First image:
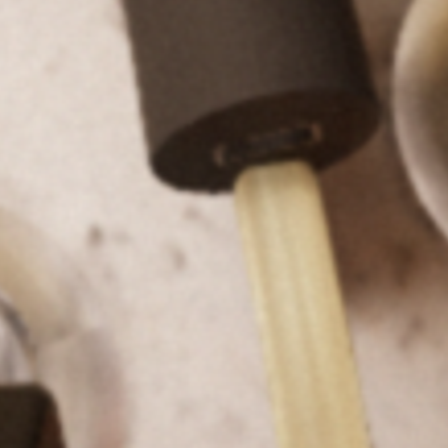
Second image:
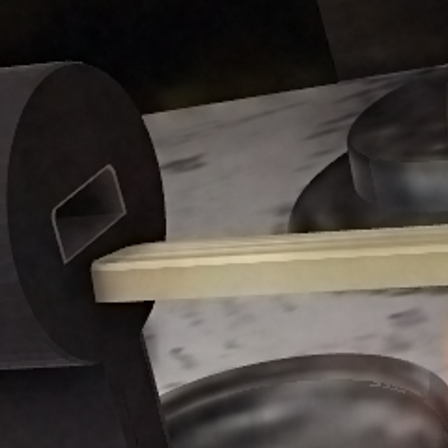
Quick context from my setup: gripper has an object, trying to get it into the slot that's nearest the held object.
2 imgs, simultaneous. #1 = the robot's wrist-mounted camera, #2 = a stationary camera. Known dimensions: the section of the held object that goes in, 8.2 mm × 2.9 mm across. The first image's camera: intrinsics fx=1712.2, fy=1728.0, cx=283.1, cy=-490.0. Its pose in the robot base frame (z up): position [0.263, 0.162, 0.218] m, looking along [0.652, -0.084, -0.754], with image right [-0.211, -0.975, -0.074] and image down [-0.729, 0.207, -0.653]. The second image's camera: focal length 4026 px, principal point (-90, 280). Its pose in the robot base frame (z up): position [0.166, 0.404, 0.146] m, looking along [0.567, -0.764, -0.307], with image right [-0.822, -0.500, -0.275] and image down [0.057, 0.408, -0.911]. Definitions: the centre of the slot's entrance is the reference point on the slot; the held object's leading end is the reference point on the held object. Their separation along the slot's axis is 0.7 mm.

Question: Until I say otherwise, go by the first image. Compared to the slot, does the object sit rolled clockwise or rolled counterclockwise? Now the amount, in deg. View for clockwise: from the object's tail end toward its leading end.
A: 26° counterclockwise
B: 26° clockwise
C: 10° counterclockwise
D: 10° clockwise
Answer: D
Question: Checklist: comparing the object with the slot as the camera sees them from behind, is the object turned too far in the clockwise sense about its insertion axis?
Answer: Yes
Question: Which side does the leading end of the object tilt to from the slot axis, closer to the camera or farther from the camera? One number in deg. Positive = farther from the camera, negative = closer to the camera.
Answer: 0
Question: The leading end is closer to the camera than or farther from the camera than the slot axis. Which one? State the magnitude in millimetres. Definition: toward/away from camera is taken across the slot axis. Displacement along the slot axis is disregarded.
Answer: Farther, 5.0 mm
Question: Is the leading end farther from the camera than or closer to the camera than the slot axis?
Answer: Farther
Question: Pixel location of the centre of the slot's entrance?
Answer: (267, 143)
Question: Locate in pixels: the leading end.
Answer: (272, 170)
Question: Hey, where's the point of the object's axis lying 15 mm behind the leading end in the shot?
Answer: (303, 330)
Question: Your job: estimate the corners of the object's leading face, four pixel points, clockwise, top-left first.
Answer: (234, 170), (313, 158), (310, 170), (231, 182)
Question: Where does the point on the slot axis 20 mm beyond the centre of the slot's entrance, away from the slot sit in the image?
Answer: (313, 363)
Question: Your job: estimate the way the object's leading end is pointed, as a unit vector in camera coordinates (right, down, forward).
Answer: [-0.20, -0.74, 0.65]
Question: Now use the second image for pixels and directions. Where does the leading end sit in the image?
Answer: (113, 272)
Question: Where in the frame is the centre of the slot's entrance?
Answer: (88, 212)
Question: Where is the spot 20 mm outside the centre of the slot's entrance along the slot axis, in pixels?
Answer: (321, 194)
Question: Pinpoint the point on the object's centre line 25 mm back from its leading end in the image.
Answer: (405, 256)
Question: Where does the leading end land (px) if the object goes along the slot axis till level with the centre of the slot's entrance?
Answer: (105, 273)
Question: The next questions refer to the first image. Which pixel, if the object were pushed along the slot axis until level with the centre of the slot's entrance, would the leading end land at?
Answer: (271, 163)
